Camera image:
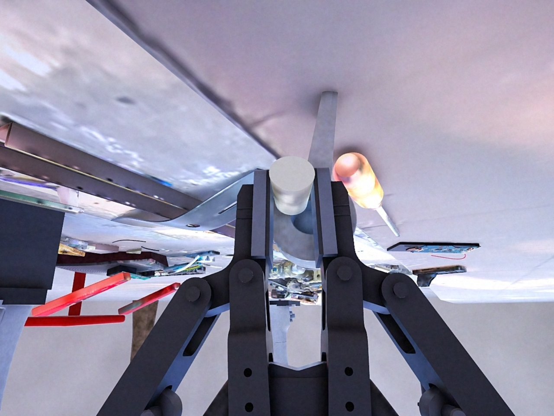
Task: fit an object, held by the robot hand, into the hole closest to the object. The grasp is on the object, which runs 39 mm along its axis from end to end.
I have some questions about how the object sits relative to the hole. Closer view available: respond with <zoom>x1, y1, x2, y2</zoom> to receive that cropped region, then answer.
<zoom>220, 130, 370, 280</zoom>
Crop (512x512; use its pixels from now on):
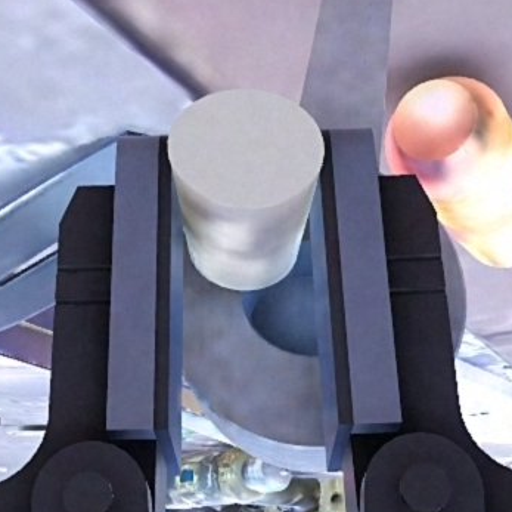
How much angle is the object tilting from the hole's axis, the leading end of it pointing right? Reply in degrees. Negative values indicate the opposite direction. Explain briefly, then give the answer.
Leading end at (242, 248)
30 mm back along its center line: (246, 175)
If it were straight, that would be at (227, 174)
The difference has a component of 18.7 px right
At about 8.16 px/mm, that's 18.7 / 8.16 = 2.3 mm
Its tail end leans asin(2.3 / 30) = 4° that way, so its leading end points left
So: -4
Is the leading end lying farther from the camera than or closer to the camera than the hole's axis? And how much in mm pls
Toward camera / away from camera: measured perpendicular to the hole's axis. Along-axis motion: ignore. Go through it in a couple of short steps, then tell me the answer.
Leading end at (242, 248), hole at (312, 297)
Gap along the axis ≈ 2.6 mm
Pushed straight in, it lands at (243, 253)
Its miss has a component of 51.6 px farther from the camera
Scale that way ≈ 6.47 px/mm
Offset = 51.6 / 6.47 = 8.0 mm
So: 8.0 mm farther
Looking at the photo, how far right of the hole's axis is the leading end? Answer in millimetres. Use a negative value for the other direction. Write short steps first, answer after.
Leading end at (242, 248), hole at (312, 297)
Gap along the axis ≈ 2.6 mm
Pushed straight in, it lands at (243, 253)
Its miss has a component of 63.0 px left
Scale that way ≈ 6.74 px/mm
Offset = 63.0 / 6.74 = 9.3 mm
So: -9.3
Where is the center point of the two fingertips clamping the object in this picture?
(246, 216)
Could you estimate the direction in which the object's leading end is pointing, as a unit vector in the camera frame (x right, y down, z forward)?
[0.03, 0.28, 0.96]
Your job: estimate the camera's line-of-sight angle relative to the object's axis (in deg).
17
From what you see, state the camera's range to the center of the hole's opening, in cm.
16.8 cm
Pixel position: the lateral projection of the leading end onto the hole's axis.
(312, 292)
